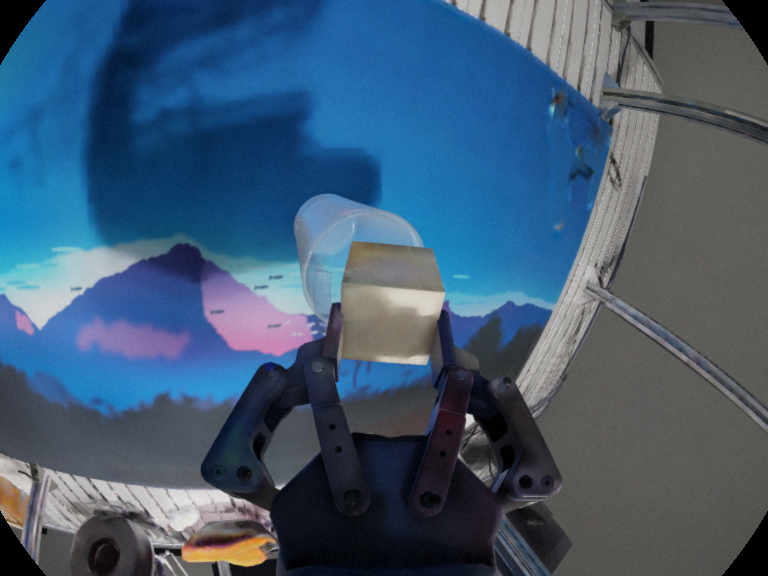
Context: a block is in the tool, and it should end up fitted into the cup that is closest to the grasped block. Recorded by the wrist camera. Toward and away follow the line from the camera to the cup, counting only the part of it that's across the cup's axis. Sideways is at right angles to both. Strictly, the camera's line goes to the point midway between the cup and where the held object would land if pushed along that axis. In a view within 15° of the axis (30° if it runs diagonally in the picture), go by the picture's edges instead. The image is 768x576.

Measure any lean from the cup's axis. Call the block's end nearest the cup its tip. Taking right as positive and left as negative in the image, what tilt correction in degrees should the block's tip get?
-21.1°
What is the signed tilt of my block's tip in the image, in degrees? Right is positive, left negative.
21.1°
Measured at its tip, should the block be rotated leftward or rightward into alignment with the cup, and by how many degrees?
Leftward, 21.1°
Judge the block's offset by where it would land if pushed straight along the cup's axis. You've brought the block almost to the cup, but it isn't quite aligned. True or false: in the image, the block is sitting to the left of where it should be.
False
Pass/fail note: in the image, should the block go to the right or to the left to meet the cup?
To the left
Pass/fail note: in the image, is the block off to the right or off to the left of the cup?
Off to the right
